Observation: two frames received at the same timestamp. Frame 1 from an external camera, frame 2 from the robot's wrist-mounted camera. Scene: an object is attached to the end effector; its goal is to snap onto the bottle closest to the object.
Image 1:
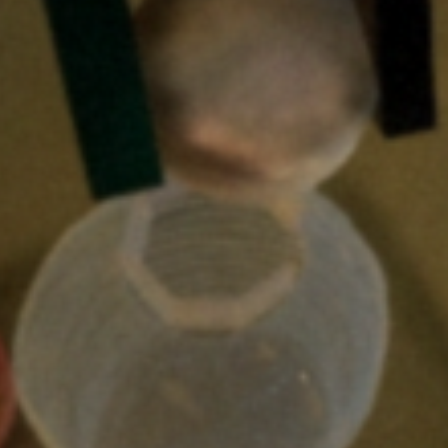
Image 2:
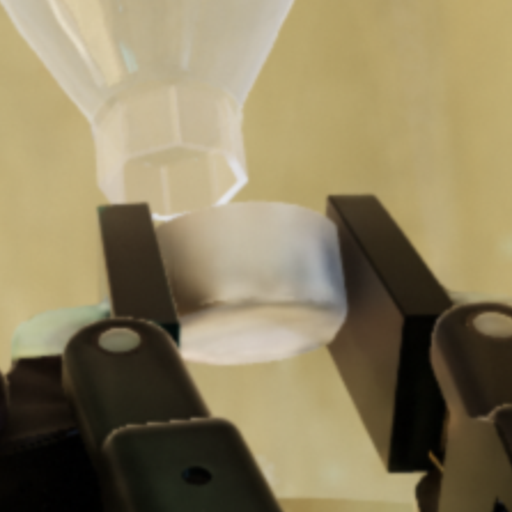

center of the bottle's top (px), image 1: (216, 230)
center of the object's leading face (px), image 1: (251, 96)
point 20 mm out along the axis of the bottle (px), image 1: (214, 175)
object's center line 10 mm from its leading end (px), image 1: (255, 68)
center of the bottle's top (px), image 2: (172, 183)
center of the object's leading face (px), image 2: (236, 240)
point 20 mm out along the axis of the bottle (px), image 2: (183, 298)
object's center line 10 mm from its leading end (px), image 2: (243, 307)
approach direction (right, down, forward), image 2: [-0.03, -0.87, 0.49]
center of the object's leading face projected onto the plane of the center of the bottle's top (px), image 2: (224, 142)
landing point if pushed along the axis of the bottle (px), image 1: (249, 148)

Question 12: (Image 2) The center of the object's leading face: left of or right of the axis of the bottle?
right

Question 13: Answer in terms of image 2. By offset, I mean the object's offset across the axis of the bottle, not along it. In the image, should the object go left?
Yes

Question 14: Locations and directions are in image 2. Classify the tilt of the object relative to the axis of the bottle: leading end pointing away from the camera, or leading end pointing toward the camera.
toward

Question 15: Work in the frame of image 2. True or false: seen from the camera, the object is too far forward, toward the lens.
True

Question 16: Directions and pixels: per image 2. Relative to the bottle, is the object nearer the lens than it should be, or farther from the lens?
Nearer

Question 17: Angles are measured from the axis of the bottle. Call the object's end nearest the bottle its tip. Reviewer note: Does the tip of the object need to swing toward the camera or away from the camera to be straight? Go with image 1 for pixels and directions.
The tip needs to swing 6° toward the camera.
